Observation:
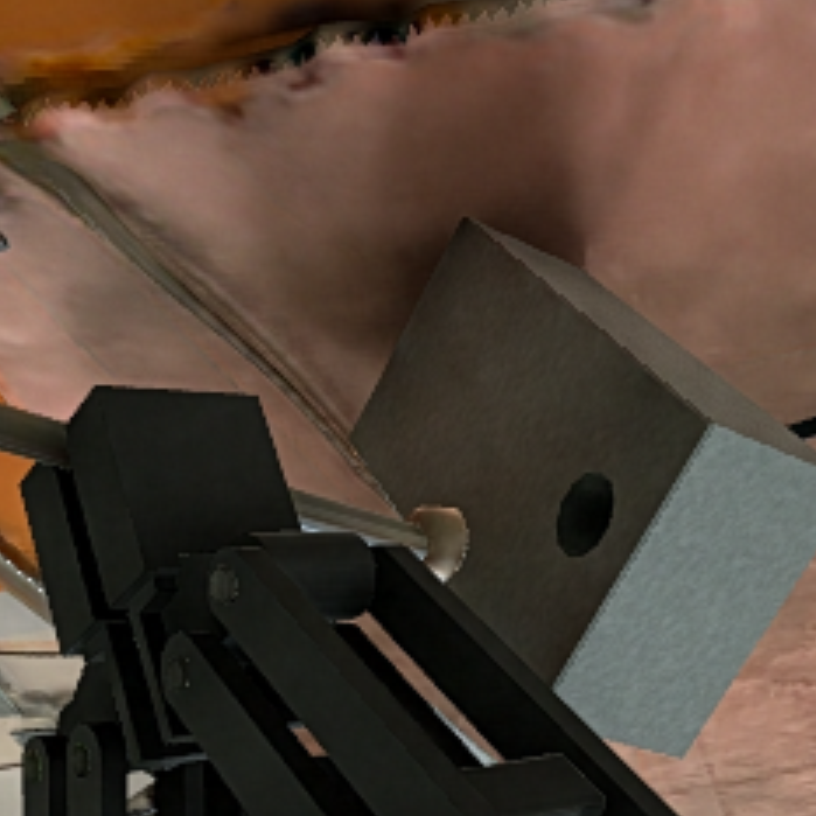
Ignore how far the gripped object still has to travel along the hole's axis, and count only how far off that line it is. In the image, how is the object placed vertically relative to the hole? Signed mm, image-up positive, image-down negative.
-8.9 mm
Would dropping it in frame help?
No
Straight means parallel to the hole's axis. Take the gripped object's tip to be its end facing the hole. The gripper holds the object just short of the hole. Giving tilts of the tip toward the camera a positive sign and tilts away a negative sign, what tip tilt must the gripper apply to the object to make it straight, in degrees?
+2°
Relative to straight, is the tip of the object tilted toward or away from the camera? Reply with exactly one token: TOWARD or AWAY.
AWAY
